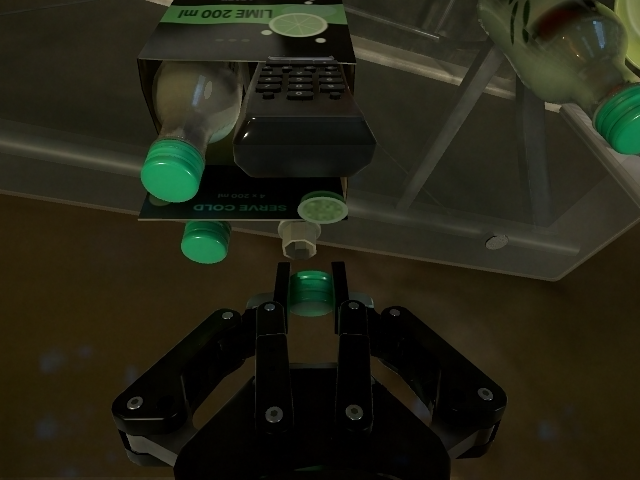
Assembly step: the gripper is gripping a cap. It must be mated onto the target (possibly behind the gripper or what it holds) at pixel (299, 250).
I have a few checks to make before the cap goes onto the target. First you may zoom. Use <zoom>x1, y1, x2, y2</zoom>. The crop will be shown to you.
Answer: <zoom>250, 220, 360, 330</zoom>
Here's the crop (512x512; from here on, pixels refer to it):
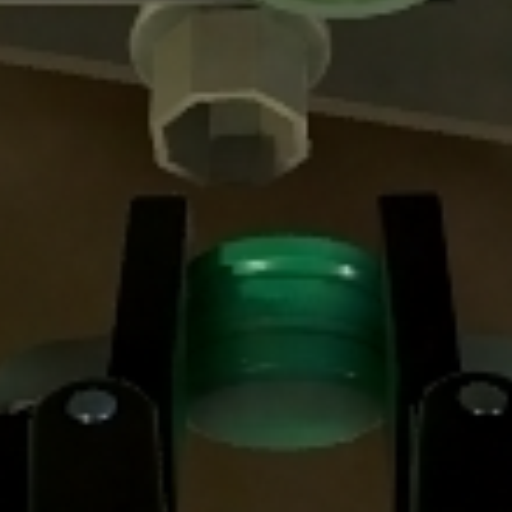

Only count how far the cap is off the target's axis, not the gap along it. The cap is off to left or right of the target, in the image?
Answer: Right

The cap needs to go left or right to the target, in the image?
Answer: Left

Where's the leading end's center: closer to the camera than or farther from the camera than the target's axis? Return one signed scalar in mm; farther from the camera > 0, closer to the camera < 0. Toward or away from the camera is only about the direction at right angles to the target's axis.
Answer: +3.6

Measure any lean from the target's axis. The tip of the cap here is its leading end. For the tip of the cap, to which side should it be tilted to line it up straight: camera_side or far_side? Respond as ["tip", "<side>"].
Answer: ["tip", "far_side"]

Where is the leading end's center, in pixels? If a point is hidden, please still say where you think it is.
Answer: [283, 282]

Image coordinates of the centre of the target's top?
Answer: [230, 140]

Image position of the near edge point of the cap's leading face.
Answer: [284, 233]

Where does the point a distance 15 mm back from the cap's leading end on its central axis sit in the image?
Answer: [285, 401]

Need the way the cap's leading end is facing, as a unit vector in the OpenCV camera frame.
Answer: [-0.02, -0.85, 0.52]

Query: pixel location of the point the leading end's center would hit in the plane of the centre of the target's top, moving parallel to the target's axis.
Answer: [281, 158]

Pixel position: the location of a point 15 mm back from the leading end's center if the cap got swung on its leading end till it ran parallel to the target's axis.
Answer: [286, 392]
